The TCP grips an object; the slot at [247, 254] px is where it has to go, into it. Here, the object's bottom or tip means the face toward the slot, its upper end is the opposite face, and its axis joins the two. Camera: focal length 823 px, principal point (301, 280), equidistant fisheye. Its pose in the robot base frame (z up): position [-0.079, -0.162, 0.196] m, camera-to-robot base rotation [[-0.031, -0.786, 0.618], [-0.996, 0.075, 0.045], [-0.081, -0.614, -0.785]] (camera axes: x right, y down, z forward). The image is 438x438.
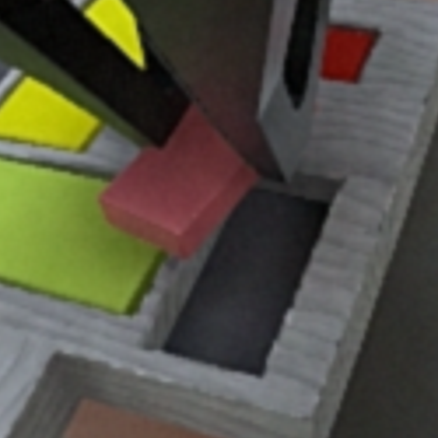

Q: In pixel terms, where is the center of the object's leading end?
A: (216, 165)

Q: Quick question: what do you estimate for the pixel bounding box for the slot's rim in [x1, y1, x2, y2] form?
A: [137, 157, 345, 377]

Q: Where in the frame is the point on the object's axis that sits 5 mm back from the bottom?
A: (212, 146)

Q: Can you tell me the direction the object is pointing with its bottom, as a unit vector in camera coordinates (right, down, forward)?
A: [0.09, 0.61, 0.79]

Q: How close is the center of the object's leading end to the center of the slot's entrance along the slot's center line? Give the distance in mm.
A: 5.3 mm

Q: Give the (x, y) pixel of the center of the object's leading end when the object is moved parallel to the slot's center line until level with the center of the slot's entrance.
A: (220, 185)

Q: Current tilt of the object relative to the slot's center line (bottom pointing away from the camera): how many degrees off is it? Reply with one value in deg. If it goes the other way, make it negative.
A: 0

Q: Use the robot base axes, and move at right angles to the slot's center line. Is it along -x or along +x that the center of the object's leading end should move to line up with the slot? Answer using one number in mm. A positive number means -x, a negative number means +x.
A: 17.9

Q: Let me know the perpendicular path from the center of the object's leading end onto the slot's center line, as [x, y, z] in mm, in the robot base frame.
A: [-17.9, -5.4, 0.0]

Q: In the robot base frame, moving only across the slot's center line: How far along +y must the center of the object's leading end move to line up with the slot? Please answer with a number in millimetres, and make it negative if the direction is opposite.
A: -5.4

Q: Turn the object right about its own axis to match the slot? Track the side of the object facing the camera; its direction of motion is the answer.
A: Yes

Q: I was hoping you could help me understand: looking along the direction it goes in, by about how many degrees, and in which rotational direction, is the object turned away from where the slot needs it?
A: 14° clockwise

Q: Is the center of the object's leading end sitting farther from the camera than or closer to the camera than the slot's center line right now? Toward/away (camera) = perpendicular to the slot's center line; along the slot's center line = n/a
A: Farther

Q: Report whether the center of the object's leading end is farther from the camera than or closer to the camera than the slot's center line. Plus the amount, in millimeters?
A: 18.6 mm farther

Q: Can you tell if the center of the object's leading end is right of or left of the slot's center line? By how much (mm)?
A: 2.2 mm left

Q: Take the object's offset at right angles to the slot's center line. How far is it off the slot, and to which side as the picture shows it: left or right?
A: 2.2 mm to the left
